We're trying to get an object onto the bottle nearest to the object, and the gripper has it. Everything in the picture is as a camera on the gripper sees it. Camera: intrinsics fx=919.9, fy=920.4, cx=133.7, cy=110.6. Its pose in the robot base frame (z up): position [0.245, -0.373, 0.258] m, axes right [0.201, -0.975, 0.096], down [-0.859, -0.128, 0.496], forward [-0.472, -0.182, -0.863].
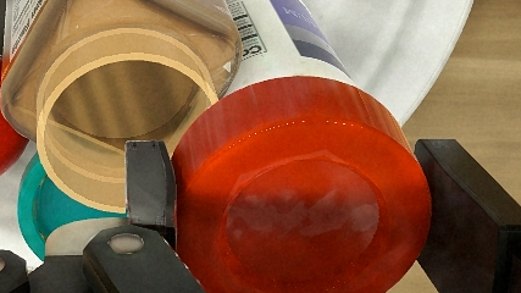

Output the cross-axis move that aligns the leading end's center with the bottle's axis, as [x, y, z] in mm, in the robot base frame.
[-6.0, 25.7, 0.0]
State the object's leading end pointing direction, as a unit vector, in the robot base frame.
[0.00, -0.05, -1.00]
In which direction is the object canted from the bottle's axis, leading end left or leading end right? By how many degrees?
3° right
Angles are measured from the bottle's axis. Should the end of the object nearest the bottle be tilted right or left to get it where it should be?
left
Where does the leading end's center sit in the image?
(287, 183)
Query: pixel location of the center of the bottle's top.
(131, 137)
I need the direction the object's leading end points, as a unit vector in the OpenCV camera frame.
[-0.04, -0.49, 0.87]
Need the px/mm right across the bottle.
5.1
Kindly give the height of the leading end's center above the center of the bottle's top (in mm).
19.6
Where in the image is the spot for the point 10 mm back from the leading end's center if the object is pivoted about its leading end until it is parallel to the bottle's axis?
(302, 216)
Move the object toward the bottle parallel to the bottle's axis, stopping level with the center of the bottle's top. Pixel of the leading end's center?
(264, 127)
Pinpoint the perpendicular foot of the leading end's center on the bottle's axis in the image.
(141, 194)
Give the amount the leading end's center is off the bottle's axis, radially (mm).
26.4
